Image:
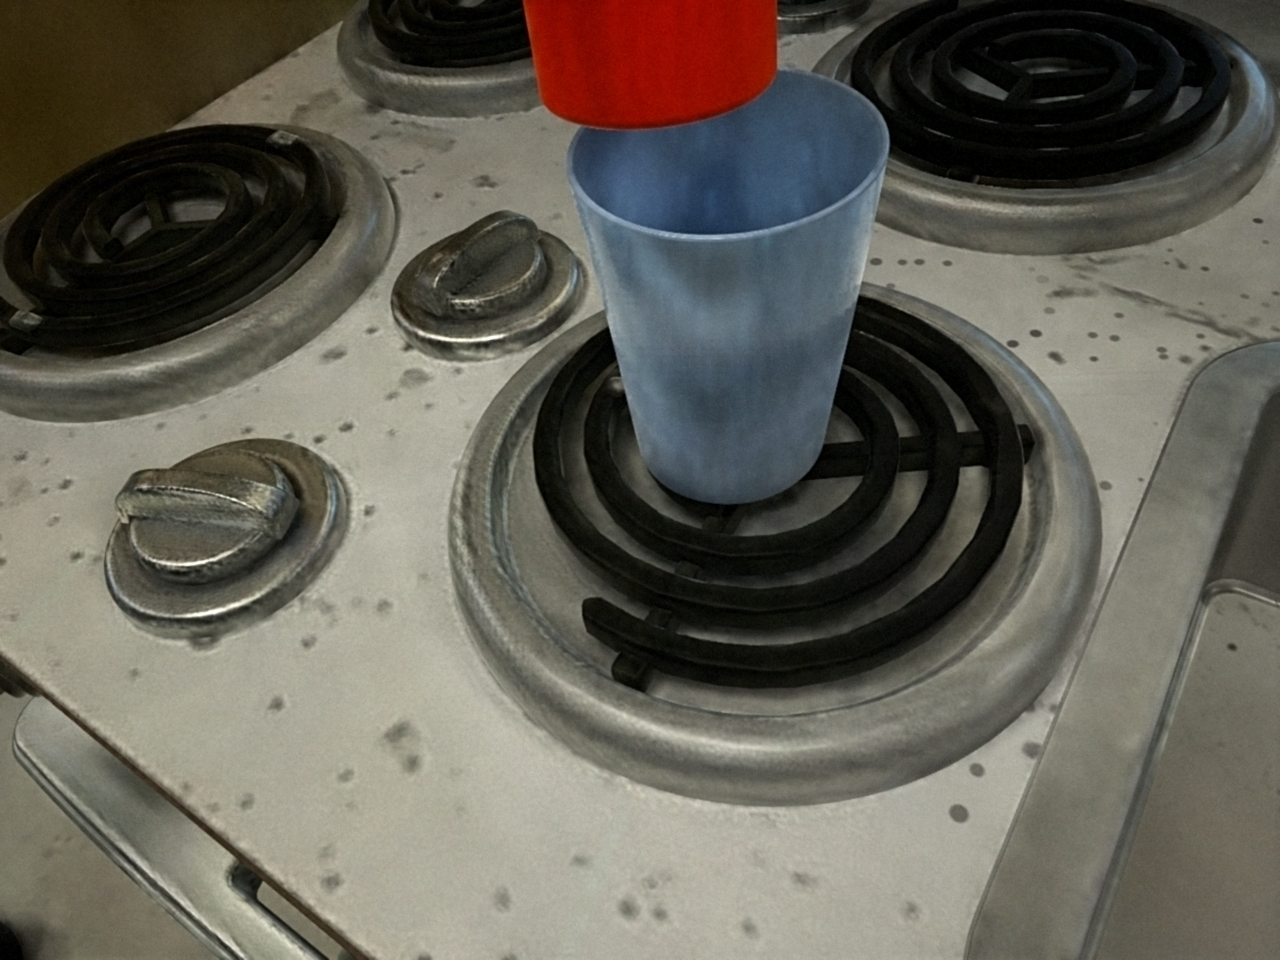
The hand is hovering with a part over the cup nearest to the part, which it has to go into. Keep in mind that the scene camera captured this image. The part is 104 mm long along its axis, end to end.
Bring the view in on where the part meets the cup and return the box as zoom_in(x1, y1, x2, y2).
zoom_in(400, 0, 1100, 700)
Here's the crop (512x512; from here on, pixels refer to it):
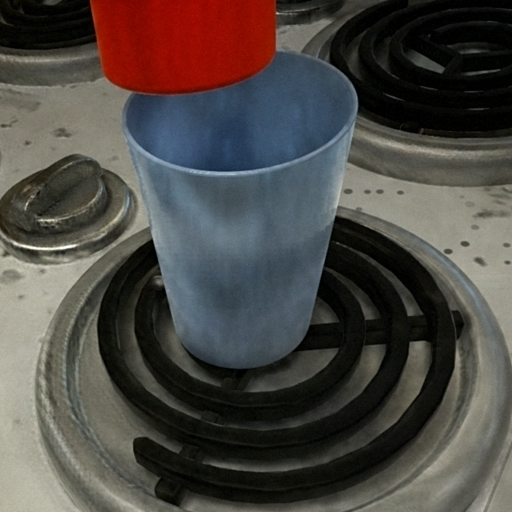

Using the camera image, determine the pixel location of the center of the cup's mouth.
x=238, y=105

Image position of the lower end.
x=188, y=64

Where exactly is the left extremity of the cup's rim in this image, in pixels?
x=127, y=117

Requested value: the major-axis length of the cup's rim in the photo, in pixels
226 px

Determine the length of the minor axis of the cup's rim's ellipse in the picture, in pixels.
121 px

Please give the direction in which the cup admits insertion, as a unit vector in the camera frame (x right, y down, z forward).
[0.12, 0.63, 0.76]

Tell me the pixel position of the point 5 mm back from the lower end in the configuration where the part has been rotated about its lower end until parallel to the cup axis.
x=186, y=39

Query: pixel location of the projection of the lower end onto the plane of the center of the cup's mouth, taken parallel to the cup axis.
x=194, y=114

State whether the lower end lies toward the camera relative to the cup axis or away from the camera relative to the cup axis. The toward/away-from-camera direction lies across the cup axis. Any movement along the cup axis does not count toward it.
Toward

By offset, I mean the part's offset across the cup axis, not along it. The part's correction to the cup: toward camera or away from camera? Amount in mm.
Away from camera, 2 mm.

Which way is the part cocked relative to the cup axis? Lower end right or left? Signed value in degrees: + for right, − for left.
-1

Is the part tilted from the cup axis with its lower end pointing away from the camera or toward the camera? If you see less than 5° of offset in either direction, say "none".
Toward

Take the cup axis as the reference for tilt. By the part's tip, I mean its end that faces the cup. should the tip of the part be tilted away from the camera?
yes

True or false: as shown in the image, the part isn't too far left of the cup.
False

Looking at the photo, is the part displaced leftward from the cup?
Yes
